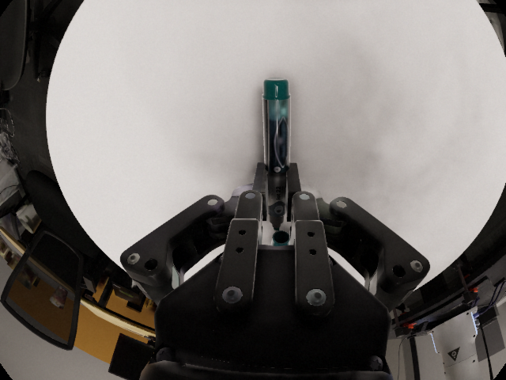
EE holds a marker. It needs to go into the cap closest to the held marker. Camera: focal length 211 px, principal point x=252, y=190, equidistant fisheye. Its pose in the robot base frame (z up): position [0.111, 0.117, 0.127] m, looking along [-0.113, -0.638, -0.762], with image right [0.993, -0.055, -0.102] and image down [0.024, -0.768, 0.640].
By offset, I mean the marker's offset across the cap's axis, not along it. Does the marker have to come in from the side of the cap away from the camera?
No
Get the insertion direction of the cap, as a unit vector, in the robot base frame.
[0.00, -1.00, 0.02]
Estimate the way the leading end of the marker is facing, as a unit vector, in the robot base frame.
[0.01, -1.00, 0.01]
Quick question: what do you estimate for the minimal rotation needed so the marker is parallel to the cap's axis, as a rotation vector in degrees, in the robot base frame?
[-1, 0, -1]
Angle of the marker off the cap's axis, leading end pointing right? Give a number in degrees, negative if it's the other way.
+1
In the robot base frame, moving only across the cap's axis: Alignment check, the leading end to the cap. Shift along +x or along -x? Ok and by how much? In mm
+x, 4.0 mm
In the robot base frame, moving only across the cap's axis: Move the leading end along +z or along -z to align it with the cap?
-z
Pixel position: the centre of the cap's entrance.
x=281, y=237
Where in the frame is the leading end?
x=277, y=229
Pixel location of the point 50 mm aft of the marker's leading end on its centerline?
x=278, y=182
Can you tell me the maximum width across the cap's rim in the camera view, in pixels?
15 px
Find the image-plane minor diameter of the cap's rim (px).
12 px
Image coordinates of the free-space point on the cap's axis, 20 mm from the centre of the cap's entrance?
x=282, y=222
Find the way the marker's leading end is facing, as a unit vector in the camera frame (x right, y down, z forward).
[0.06, 0.77, 0.63]
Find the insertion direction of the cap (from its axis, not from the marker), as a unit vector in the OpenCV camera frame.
[0.05, 0.78, 0.62]
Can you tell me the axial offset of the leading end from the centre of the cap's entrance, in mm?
12.4 mm
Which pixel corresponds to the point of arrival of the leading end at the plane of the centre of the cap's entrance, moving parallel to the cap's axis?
x=276, y=238
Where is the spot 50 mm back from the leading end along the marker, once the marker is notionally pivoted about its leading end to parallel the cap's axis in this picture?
x=278, y=181
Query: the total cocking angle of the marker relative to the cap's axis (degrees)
1°
